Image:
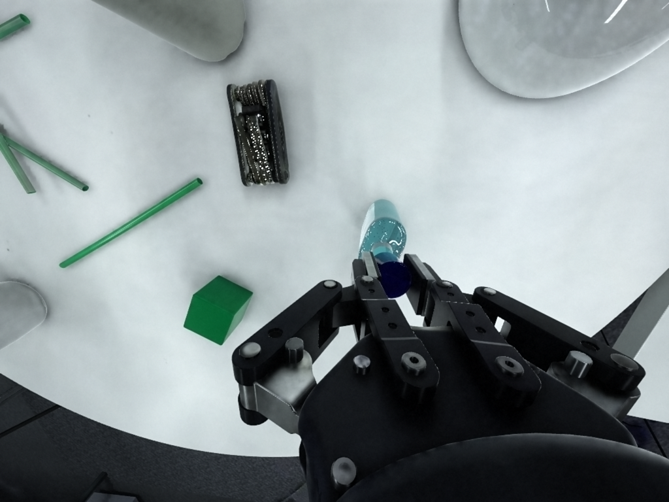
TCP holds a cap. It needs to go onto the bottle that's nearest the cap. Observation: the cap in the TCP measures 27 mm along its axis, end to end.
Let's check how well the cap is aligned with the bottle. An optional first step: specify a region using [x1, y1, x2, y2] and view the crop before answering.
[330, 210, 430, 310]
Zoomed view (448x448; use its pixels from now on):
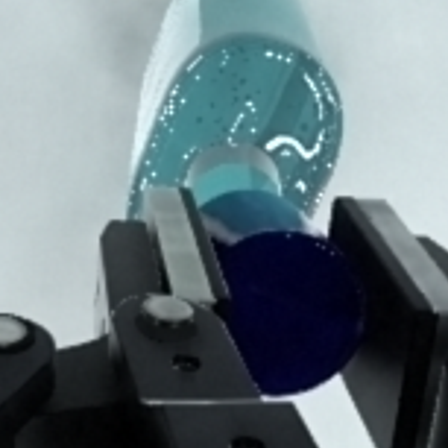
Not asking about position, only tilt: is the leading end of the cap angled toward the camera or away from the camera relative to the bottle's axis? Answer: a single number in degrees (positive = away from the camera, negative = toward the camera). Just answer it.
7
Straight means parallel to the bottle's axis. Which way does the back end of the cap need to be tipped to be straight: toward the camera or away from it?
The back end needs to be tipped away from the camera.
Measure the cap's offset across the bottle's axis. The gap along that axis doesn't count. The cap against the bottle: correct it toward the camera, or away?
toward the camera
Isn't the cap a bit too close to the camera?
No
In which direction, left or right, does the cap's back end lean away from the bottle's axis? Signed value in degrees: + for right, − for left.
8
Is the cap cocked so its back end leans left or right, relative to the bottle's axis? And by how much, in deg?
right, 8 deg
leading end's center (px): x=245, y=259
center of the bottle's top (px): x=231, y=186
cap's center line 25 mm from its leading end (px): x=276, y=312
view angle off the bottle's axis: 20 deg
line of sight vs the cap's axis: 19 deg
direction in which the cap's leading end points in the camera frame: [0.03, -0.22, 0.98]
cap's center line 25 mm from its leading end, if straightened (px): x=253, y=335
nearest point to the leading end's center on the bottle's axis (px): x=234, y=221
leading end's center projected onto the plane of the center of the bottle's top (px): x=241, y=221
